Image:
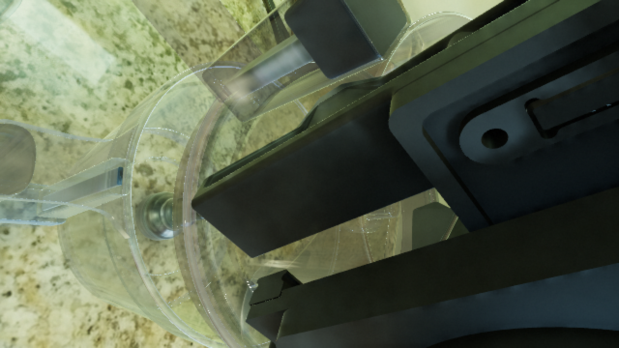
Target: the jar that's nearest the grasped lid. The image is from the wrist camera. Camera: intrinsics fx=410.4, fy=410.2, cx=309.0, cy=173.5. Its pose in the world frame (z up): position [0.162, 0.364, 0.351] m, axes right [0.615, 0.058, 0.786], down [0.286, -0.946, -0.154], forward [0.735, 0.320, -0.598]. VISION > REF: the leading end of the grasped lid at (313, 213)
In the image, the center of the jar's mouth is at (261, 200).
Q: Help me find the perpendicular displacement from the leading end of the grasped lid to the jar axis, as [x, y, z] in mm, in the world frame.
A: [-3.8, 14.1, 0.0]
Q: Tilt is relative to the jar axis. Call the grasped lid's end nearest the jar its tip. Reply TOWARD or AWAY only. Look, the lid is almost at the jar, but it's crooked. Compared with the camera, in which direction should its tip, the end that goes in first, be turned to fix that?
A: TOWARD
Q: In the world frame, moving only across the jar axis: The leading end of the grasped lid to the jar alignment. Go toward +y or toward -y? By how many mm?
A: +y, 14.1 mm
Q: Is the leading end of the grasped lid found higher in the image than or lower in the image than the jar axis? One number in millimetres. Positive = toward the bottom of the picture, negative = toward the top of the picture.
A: +14.6
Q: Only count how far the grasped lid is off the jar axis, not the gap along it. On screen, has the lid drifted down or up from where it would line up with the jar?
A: Down
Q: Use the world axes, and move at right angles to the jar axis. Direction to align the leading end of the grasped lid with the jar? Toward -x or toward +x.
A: -x
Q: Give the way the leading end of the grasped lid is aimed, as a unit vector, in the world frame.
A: [0.20, 0.08, -0.98]
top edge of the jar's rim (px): (243, 68)
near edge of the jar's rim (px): (132, 214)
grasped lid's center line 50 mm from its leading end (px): (371, 208)
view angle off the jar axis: 46°
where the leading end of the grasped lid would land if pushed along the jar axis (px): (262, 220)
